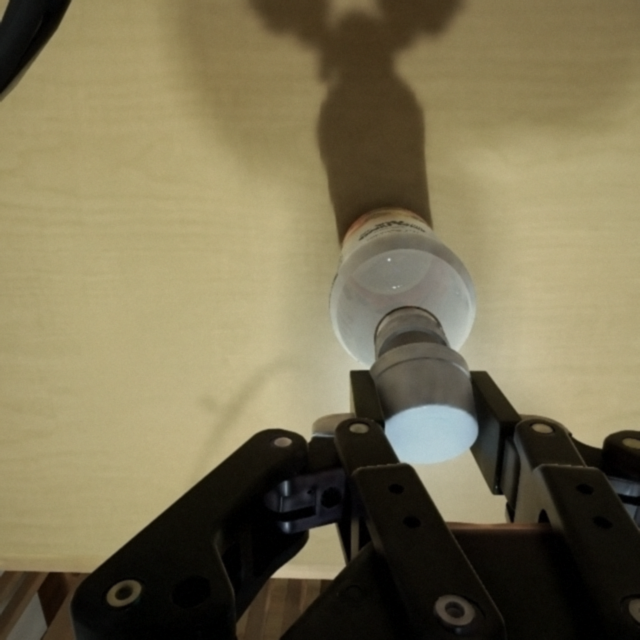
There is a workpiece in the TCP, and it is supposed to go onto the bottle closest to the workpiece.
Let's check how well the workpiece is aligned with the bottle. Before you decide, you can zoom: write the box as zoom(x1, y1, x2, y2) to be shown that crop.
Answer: zoom(340, 310, 500, 470)
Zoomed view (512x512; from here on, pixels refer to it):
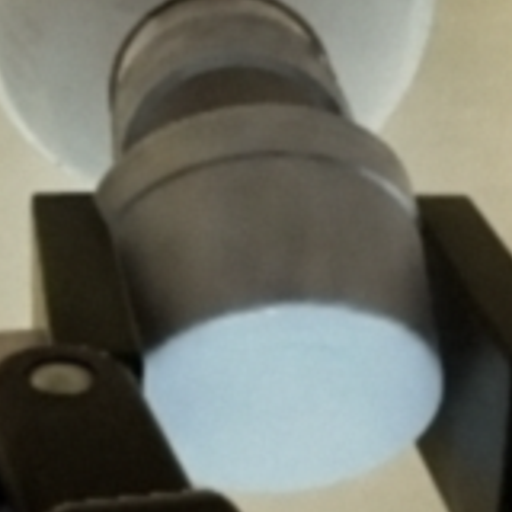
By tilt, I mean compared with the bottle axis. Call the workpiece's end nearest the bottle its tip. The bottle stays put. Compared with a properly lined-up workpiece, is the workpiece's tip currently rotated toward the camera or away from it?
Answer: The tip is rotated 24° toward the camera.
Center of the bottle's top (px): (236, 159)
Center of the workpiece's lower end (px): (247, 217)
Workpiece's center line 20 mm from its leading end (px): (276, 379)
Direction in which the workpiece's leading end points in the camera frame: [0.01, -0.66, 0.75]
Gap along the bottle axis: 12.9 mm
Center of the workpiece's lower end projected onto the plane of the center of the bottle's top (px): (236, 167)
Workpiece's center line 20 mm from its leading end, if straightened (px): (269, 310)
